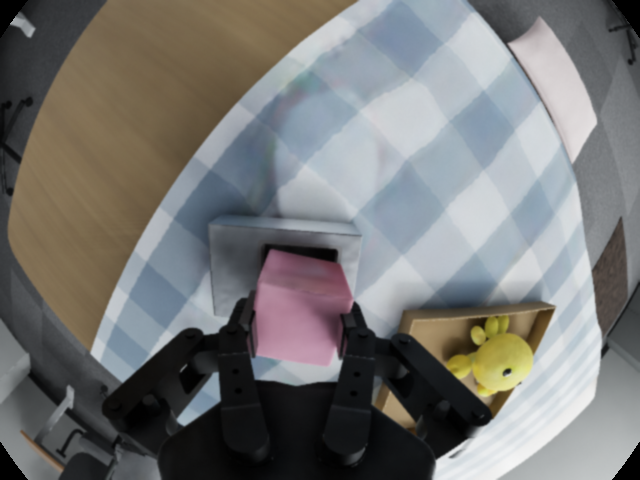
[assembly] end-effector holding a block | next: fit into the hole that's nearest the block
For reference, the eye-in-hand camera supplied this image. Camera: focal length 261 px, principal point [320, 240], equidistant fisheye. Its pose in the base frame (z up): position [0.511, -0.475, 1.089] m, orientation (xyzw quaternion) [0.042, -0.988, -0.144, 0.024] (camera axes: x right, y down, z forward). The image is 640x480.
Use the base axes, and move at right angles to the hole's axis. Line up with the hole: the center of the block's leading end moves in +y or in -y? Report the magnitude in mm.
4.7 mm -y
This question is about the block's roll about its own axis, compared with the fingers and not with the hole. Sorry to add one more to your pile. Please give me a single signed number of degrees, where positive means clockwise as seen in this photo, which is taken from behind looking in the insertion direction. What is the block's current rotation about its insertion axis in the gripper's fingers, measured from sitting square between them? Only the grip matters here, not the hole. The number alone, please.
11
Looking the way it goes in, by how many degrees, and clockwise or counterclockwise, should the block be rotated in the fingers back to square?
It should be rotated 11° counterclockwise back to square.
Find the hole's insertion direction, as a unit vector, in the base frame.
[0.00, 0.00, -1.00]
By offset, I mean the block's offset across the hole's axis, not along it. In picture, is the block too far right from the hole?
Yes
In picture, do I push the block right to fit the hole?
No
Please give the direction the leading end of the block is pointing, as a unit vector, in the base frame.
[0.02, 0.00, -1.00]
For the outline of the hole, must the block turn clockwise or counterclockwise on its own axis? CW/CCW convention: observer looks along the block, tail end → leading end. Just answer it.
Counterclockwise
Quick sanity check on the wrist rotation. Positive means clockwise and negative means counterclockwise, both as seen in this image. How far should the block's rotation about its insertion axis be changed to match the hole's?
-9°
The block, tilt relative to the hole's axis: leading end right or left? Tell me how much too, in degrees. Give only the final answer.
1 degree left
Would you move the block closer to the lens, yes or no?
Yes
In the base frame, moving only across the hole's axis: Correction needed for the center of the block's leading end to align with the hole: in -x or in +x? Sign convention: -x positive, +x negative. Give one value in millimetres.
-1.0
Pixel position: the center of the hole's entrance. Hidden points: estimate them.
[297, 281]
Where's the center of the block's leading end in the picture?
[298, 288]
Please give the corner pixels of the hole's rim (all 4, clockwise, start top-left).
[261, 243], [338, 249], [330, 314], [261, 309]
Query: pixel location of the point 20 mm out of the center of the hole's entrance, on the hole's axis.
[296, 295]
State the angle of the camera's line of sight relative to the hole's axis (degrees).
26
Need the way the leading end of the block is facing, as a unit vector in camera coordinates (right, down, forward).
[-0.06, -0.28, 0.96]
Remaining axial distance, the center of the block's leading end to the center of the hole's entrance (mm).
0.7 mm
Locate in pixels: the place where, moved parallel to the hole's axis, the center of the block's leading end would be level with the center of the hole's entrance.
[298, 287]
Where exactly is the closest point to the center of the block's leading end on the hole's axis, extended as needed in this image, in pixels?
[297, 281]
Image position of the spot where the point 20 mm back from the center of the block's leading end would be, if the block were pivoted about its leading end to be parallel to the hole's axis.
[297, 302]
